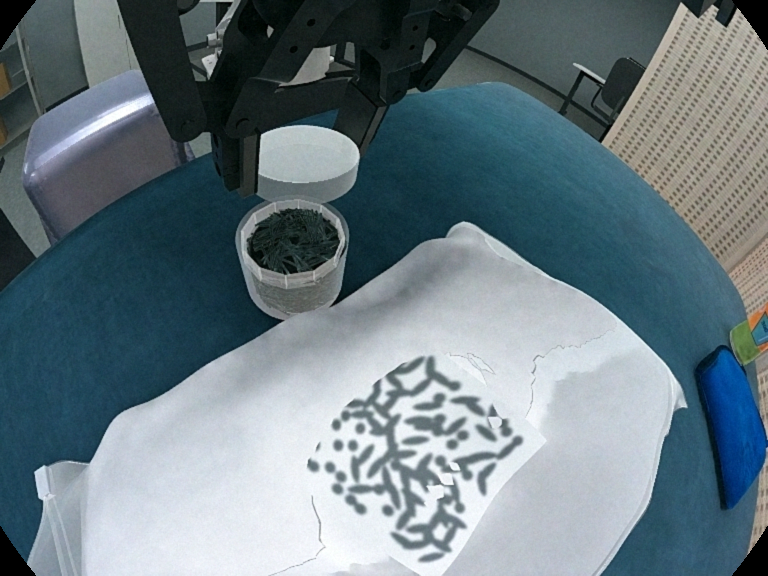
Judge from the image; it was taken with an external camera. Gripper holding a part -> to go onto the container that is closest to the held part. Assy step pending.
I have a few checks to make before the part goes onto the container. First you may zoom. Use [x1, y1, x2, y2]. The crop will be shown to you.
[160, 90, 380, 310]
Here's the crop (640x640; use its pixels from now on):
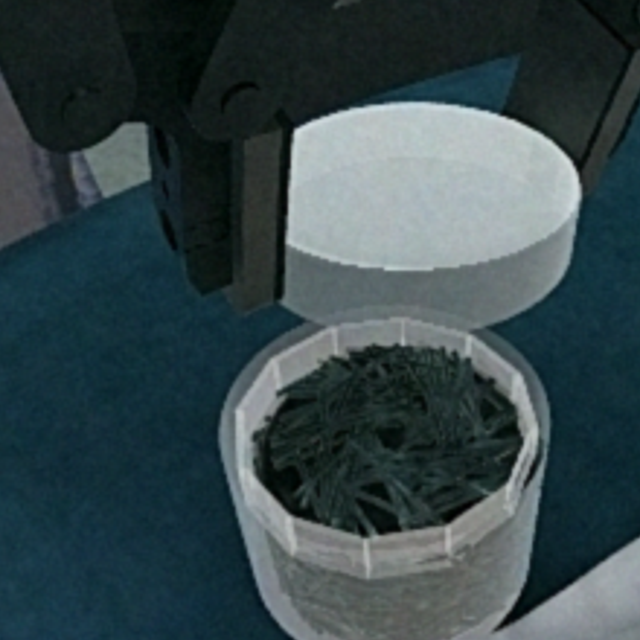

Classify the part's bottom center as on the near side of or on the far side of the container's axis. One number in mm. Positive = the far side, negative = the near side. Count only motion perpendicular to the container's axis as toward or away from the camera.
30.3

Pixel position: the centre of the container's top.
(384, 418)

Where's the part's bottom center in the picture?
(411, 234)

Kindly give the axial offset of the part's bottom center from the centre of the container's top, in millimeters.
12.8

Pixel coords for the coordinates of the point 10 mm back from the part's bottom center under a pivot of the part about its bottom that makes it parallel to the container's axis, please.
(413, 184)

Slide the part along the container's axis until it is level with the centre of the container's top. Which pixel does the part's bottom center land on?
(410, 293)
